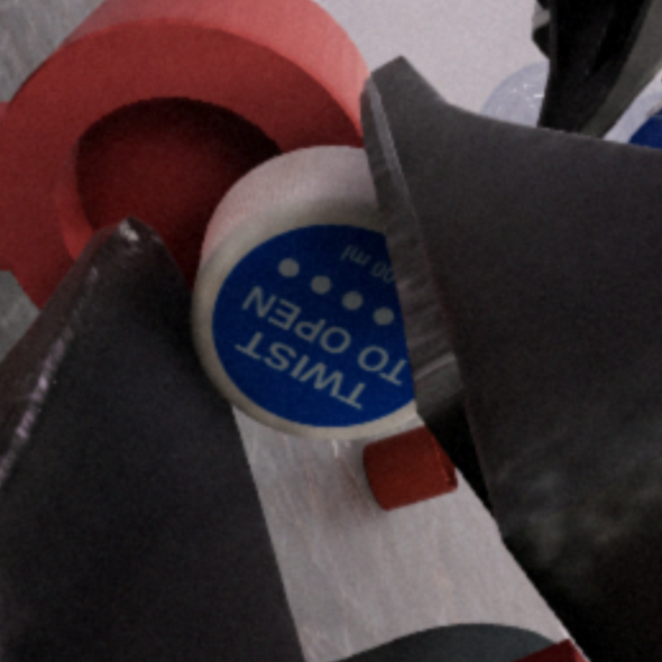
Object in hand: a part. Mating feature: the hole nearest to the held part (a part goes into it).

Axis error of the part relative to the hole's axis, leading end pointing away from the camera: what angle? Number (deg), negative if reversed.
+3
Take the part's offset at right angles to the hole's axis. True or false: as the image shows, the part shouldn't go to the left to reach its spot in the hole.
False
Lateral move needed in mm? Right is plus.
-19.2 mm
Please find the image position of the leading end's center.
(332, 266)
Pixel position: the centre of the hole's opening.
(179, 217)
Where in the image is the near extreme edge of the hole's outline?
(200, 100)
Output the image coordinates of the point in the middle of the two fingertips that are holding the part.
(317, 256)
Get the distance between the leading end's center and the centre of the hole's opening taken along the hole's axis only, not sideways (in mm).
6.0 mm
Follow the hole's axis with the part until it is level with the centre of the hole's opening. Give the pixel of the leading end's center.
(333, 243)
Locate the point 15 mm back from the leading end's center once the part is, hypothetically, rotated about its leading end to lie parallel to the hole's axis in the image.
(328, 334)
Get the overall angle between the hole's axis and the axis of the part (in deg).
3 degrees
